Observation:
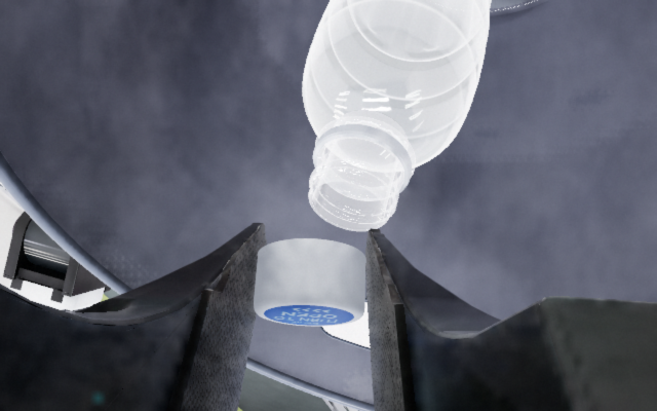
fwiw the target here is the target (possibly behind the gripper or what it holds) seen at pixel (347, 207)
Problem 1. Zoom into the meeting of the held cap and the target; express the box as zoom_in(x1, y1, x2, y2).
zoom_in(200, 140, 430, 370)
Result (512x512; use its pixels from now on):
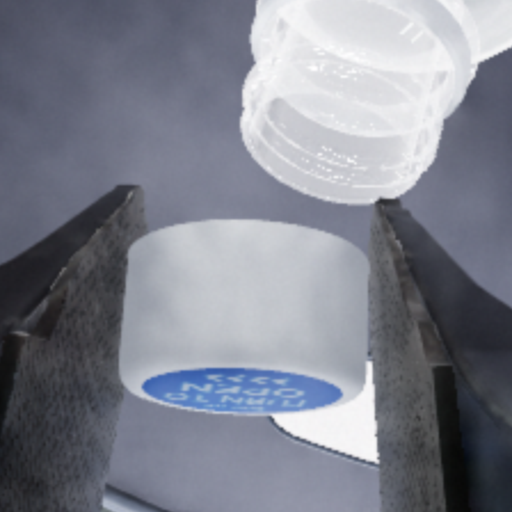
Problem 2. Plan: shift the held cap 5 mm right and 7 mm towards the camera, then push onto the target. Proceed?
Not yet. Tilt the held cap's tail end 15 deg left and 9 deg towards the camera, pivoting on its leading end. Then make that move, and push it straight on.
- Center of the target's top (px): [329, 150]
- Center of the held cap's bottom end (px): [248, 264]
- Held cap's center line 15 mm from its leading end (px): [242, 380]
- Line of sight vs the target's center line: 54 deg
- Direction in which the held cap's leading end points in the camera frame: [0.03, -0.90, 0.44]
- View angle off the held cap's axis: 71 deg
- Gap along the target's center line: 16 mm
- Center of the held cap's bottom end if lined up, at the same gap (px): [296, 251]
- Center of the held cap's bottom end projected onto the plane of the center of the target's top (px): [282, 165]
